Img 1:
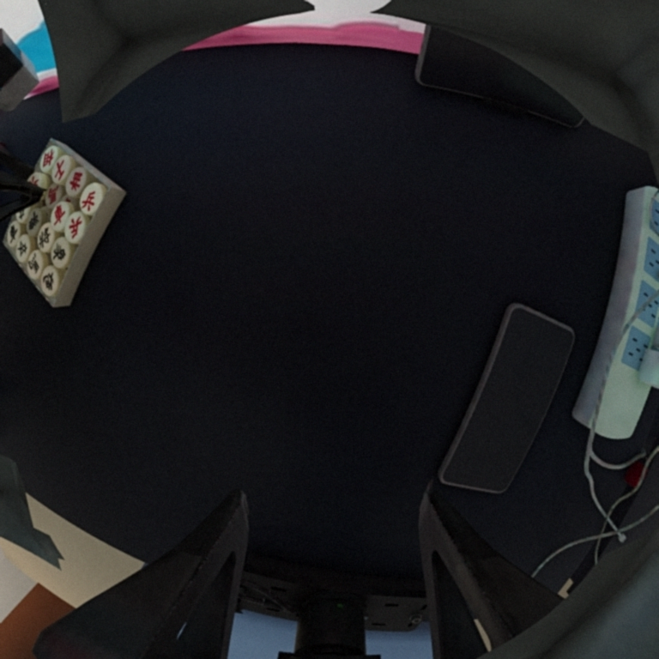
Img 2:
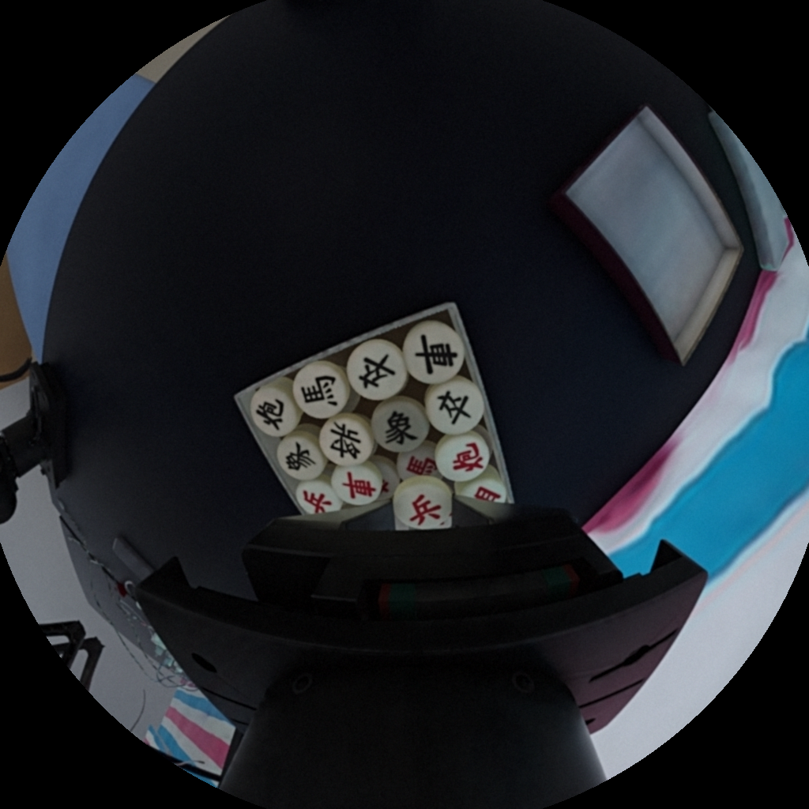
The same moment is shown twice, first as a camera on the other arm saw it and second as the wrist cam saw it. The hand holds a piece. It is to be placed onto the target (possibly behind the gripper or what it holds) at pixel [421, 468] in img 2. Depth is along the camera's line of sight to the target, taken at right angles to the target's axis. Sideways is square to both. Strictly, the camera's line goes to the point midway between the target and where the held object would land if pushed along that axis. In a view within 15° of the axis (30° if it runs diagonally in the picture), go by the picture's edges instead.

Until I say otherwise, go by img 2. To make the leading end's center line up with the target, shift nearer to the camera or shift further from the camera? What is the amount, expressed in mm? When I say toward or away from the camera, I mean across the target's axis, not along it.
2.7 mm nearer

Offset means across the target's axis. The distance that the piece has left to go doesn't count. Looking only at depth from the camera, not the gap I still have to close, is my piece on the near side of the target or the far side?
It's on the far side.

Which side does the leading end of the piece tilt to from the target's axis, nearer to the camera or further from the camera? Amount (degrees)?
0.3° nearer
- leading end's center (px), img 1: x=38, y=188
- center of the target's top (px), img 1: x=53, y=195
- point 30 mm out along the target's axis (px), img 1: x=30, y=189
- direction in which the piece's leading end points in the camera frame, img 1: [0.02, -0.14, 0.99]
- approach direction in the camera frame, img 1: [0.03, -0.13, 0.99]
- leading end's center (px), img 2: x=422, y=496
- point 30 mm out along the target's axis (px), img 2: x=422, y=504
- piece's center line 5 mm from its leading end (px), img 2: x=422, y=503
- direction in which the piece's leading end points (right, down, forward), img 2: [0.05, -0.34, 0.94]
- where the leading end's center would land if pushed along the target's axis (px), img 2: x=422, y=472
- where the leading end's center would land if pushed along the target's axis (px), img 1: x=54, y=192

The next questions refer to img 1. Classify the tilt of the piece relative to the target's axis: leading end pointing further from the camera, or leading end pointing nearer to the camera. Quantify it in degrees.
0.9° further

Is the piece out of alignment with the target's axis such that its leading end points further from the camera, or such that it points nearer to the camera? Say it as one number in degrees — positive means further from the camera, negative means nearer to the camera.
+0.9
